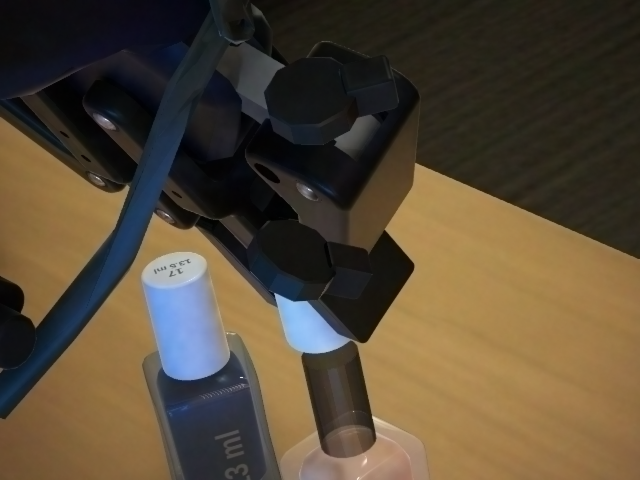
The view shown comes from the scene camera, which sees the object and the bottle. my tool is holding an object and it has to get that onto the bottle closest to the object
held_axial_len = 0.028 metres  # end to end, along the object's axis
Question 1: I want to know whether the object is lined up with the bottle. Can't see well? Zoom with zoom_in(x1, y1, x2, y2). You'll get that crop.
zoom_in(260, 260, 390, 390)
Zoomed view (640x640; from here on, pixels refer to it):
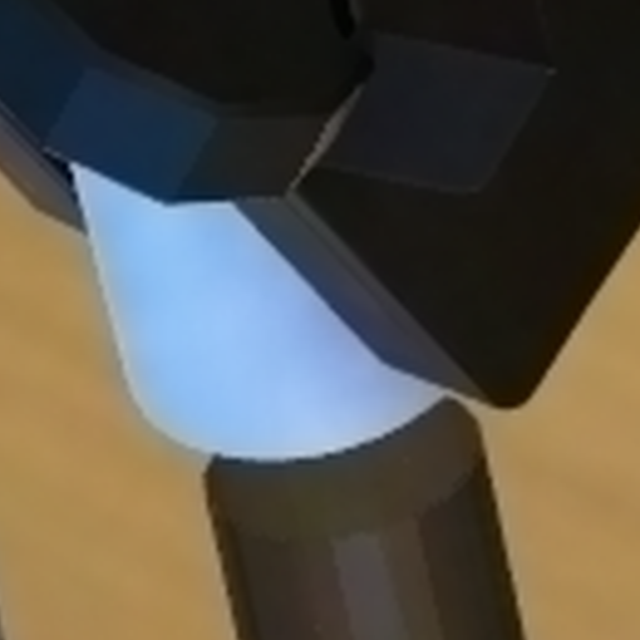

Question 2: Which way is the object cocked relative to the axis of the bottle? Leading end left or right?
right

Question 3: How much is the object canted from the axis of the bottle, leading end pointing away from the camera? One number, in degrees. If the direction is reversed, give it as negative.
6.7

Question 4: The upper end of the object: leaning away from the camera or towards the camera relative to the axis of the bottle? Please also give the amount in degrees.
towards, 6.7 degrees
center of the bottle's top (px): [342, 459]
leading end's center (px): [309, 338]
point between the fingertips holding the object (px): [391, 139]
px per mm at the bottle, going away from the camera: 11.7
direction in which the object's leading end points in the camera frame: [0.20, 0.77, 0.60]
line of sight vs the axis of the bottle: 57.2 degrees
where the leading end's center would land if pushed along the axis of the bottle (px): [336, 464]
